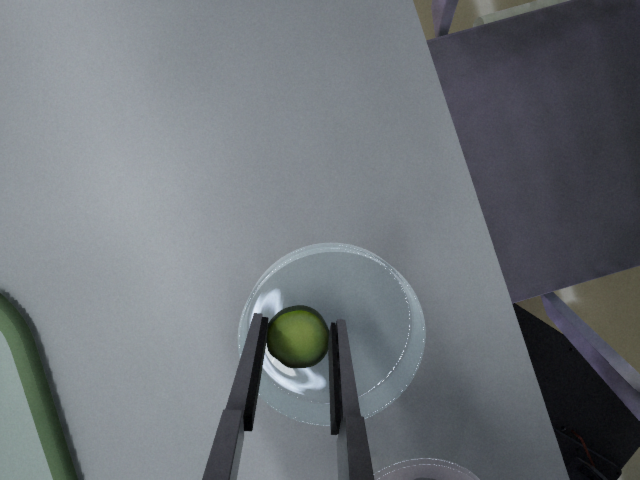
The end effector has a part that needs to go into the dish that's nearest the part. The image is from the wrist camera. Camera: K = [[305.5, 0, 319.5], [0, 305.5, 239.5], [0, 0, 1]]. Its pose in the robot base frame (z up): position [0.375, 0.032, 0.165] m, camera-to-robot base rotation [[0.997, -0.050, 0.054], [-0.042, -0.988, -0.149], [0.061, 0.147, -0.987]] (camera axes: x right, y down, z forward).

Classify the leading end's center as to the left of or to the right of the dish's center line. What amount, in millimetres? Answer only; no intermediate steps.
17.6 mm left
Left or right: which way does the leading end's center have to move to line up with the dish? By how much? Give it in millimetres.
17.6 mm right
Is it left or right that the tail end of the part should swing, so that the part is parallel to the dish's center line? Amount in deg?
0.2° right
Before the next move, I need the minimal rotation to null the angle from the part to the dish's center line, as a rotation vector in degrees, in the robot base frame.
[-1, 0, 0]
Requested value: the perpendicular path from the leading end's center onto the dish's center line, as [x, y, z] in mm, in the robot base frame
[18.0, -6.1, 0.0]
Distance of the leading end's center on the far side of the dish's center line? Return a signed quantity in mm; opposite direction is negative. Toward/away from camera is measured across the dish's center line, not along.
-7.1
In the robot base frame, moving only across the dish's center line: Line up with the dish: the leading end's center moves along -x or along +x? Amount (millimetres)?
18.0 mm +x
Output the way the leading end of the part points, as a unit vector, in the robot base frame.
[0.00, 0.01, -1.00]
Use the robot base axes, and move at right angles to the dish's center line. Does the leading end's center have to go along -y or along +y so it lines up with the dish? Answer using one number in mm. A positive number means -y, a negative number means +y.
6.1
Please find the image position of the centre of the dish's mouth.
[333, 341]
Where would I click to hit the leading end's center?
[297, 335]
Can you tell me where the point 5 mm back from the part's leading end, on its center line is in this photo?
[297, 340]
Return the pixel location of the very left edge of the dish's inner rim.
[241, 352]
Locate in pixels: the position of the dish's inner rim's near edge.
[325, 252]
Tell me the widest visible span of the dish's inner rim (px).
182
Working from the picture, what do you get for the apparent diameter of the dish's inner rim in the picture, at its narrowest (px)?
169
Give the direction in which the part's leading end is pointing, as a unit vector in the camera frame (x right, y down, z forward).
[-0.06, -0.16, 0.99]
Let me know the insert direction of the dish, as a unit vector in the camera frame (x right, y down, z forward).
[-0.06, -0.15, 0.99]
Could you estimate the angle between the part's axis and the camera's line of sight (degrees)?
26.3
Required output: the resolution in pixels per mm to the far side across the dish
1.8
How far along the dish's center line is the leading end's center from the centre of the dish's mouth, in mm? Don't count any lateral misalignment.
3.8 mm
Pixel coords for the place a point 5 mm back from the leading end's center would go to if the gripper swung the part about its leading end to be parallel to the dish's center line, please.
[297, 340]
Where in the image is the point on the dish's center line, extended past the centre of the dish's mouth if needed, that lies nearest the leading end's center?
[334, 344]
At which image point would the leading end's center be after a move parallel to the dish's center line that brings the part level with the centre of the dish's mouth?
[298, 332]
